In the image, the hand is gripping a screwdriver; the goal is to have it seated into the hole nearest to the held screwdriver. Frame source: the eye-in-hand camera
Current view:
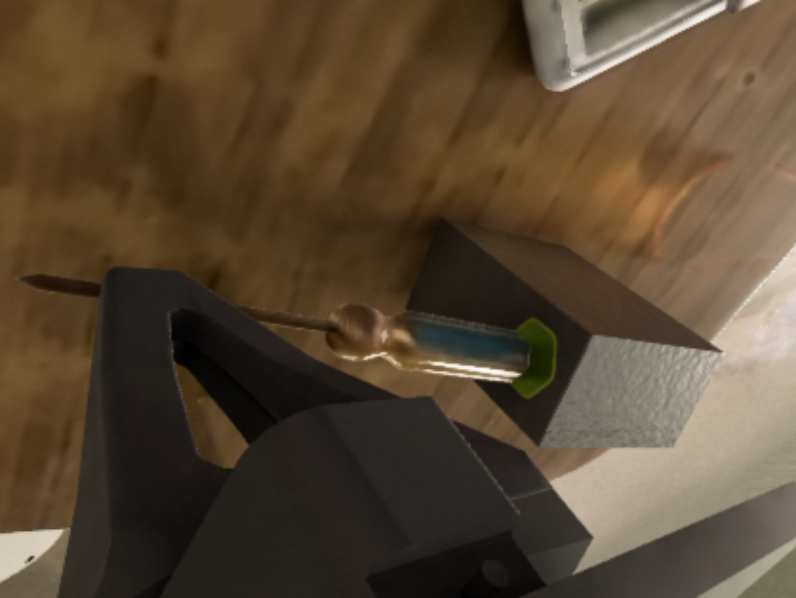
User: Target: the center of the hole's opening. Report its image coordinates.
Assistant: (529, 357)

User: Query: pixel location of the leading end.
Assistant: (519, 357)

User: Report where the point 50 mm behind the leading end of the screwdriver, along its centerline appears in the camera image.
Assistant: (358, 332)

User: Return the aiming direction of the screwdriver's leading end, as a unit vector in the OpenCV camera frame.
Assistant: [0.75, 0.14, 0.64]

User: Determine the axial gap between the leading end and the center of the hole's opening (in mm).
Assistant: 2.2 mm

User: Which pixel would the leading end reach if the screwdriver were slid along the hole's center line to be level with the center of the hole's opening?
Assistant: (525, 358)

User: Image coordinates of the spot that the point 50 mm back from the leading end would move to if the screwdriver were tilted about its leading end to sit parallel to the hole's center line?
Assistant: (354, 340)

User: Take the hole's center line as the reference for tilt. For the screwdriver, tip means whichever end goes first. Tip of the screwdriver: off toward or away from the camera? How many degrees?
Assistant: Away, 2°

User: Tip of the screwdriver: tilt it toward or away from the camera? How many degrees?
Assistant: Toward, 2°
